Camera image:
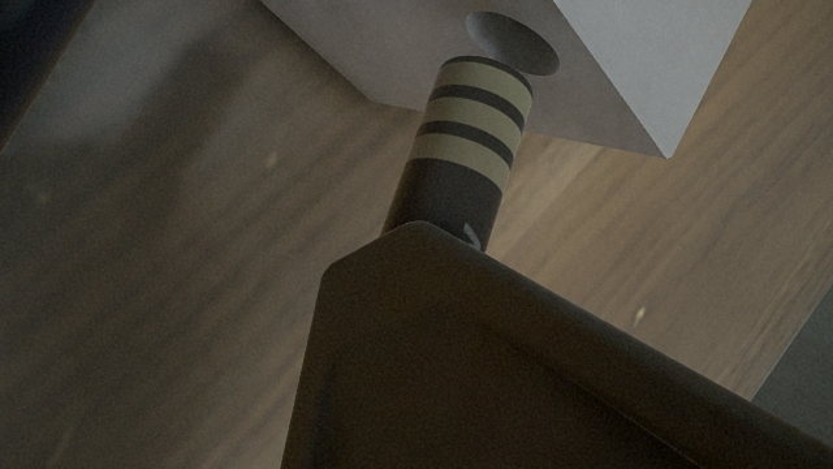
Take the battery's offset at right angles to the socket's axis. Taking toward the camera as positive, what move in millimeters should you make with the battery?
-2 mm
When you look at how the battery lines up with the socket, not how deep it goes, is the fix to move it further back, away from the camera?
Yes
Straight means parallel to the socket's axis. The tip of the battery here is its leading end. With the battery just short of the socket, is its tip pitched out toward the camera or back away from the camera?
Back away from the camera
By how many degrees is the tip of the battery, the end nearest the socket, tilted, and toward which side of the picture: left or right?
10° to the left
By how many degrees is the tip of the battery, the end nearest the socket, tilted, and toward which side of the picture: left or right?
10° to the left
